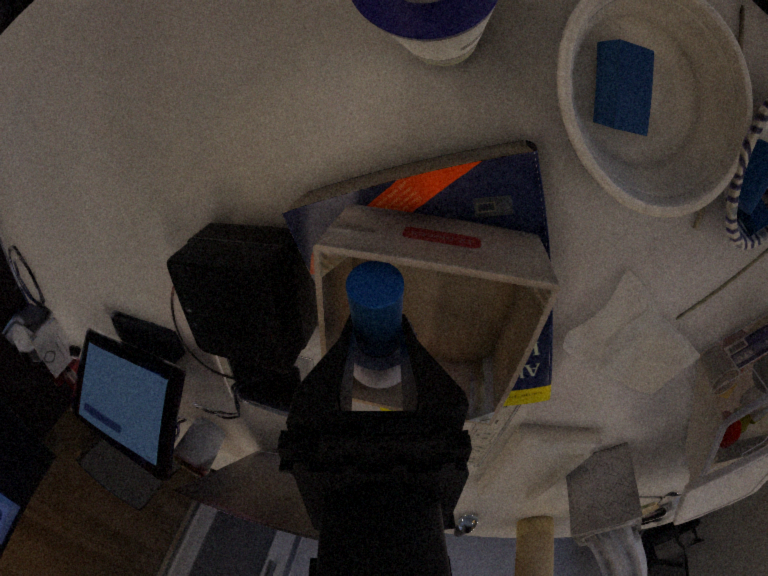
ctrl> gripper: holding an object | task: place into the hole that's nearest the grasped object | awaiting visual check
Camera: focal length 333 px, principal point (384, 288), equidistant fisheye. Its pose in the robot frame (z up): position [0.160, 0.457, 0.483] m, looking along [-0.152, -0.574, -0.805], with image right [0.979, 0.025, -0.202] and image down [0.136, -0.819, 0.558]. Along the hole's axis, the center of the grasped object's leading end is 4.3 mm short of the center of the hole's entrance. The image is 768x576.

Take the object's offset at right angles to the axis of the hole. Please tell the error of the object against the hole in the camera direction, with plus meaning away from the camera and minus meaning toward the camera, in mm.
-1.6 mm

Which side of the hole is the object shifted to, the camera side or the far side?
The camera side, 1.6 mm.

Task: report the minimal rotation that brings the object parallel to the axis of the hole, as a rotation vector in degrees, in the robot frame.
[-1, 0, 1]

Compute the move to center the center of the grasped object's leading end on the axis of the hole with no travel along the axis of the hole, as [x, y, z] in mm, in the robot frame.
[-0.1, 0.5, -1.6]

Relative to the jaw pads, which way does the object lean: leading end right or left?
right

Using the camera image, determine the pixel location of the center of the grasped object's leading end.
(377, 335)

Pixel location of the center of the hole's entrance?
(378, 336)

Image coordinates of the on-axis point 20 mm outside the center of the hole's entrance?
(377, 321)

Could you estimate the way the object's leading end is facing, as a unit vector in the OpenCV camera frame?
[0.01, 0.56, 0.83]

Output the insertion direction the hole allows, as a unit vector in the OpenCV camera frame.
[0.02, 0.58, 0.81]

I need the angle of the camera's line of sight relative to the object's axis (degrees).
26.0°

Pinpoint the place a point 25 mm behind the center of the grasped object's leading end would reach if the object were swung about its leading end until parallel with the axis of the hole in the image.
(376, 316)

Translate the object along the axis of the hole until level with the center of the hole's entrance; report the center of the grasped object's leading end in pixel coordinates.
(378, 338)
